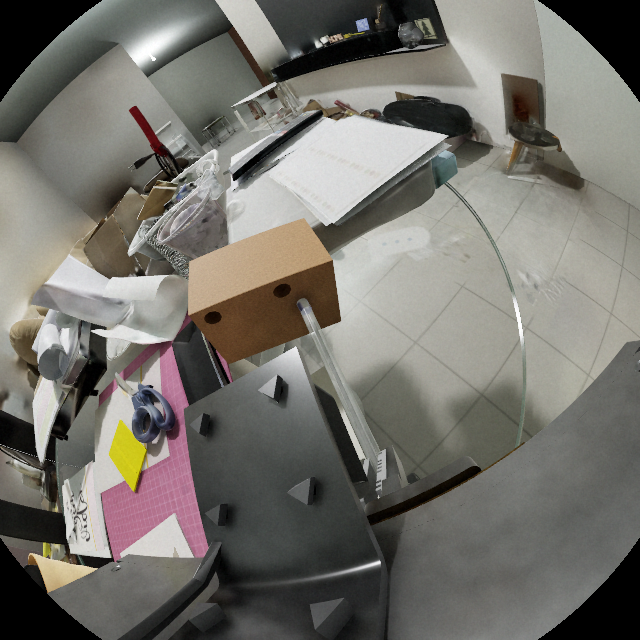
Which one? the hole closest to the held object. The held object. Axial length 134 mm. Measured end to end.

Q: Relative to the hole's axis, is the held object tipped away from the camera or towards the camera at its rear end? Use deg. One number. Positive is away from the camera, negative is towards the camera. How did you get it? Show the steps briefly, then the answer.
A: Leading end at (301, 302)
50 mm back along its center line: (328, 360)
If it were straight, that would be at (327, 360)
The difference has a component of 0.2 px towards the camera
At about 0.84 px/mm, that's 0.2 / 0.84 = 0.2 mm
Its rear end leans asin(0.2 / 50) = 0° that way
So: 0
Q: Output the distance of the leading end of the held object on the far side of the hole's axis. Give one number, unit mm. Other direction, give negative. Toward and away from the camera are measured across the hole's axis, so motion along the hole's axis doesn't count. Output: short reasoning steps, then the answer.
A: Leading end at (301, 302), hole at (282, 290)
Gap along the axis ≈ 3.7 mm
Pushed straight in, it lands at (300, 298)
Its miss has a component of 14.3 px away from the camera
Scale that way ≈ 1.04 px/mm
Offset = 14.3 / 1.04 = 13.8 mm
So: 13.8
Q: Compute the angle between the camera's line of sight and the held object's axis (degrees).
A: 47
